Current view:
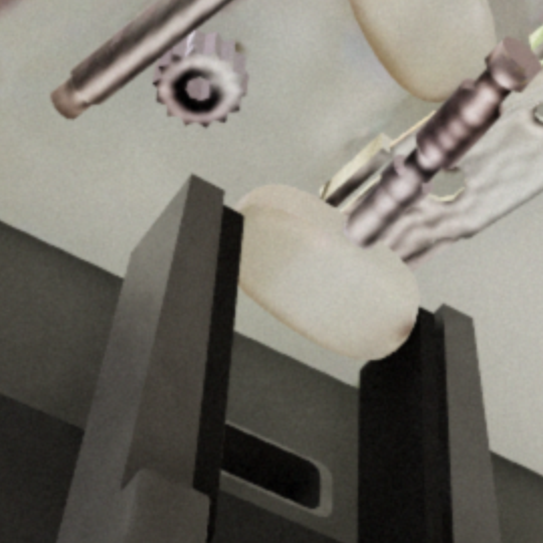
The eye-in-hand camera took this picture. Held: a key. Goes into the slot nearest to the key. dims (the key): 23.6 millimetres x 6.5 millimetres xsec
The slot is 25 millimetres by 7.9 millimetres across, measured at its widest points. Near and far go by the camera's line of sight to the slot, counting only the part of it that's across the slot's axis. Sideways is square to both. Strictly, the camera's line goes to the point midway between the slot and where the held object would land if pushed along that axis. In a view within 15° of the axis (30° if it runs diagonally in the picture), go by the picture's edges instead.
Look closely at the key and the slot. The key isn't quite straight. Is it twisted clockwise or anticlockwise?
clockwise
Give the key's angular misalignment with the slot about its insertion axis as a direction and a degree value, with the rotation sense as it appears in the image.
clockwise 12 deg
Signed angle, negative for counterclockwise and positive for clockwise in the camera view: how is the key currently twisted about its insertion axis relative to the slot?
12°
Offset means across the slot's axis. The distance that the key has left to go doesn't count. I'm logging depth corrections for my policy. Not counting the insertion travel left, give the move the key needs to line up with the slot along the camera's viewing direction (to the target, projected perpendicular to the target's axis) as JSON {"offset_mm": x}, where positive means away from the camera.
{"offset_mm": 2.7}
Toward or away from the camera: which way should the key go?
Away from the camera
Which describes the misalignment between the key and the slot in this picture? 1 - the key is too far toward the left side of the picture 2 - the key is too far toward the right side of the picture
1
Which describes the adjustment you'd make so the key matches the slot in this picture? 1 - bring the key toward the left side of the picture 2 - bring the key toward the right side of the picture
2
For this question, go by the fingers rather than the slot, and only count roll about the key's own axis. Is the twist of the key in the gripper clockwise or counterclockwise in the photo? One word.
clockwise
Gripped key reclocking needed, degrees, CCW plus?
+12°
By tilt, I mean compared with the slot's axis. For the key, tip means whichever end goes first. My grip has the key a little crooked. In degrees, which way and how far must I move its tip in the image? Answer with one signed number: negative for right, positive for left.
-3°
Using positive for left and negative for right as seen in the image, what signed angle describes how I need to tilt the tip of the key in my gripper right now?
-3°
